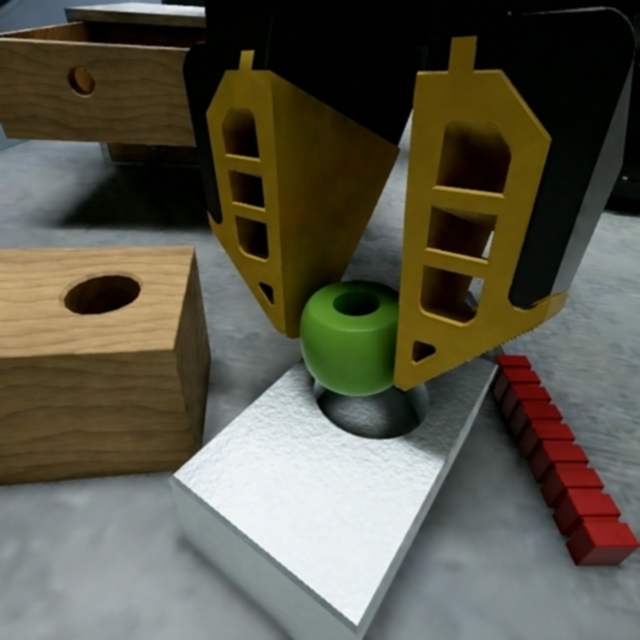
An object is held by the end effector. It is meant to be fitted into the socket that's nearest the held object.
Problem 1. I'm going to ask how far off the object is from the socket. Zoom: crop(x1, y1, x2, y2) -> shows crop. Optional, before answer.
crop(210, 220, 490, 500)
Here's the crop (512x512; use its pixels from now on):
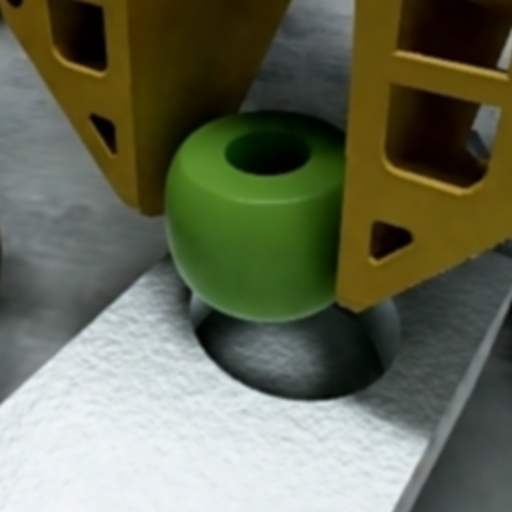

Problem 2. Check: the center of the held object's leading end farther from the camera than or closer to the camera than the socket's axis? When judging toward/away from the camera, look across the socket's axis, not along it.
farther

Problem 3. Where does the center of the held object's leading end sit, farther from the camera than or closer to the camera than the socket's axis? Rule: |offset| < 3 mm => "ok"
ok

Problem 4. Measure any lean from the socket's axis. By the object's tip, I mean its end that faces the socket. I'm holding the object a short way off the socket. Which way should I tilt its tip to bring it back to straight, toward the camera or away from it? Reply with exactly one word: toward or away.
away
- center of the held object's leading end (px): (268, 266)
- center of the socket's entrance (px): (294, 312)
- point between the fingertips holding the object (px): (261, 252)
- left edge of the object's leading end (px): (184, 258)
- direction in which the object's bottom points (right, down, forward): [0.06, 0.83, 0.56]
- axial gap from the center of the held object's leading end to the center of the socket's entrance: 7 mm
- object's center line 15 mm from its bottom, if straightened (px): (280, 186)
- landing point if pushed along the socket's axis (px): (263, 298)
